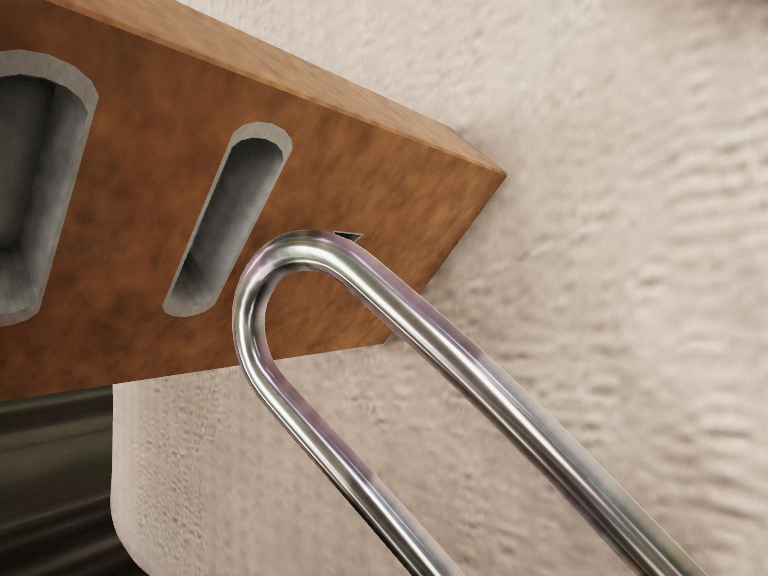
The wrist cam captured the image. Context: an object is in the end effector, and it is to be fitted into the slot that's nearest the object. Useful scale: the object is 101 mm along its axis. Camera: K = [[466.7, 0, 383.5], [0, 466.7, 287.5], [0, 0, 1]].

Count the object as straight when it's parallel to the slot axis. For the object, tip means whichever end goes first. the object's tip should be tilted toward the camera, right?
no
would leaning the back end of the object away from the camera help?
no
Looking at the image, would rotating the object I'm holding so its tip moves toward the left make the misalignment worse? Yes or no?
Yes
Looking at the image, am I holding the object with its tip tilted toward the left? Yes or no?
Yes
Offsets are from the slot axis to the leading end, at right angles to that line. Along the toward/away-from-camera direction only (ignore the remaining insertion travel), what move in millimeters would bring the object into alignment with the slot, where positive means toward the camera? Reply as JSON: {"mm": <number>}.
{"mm": -4.2}
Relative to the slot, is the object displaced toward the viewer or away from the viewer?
Toward the viewer
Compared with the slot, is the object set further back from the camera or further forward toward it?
Further forward
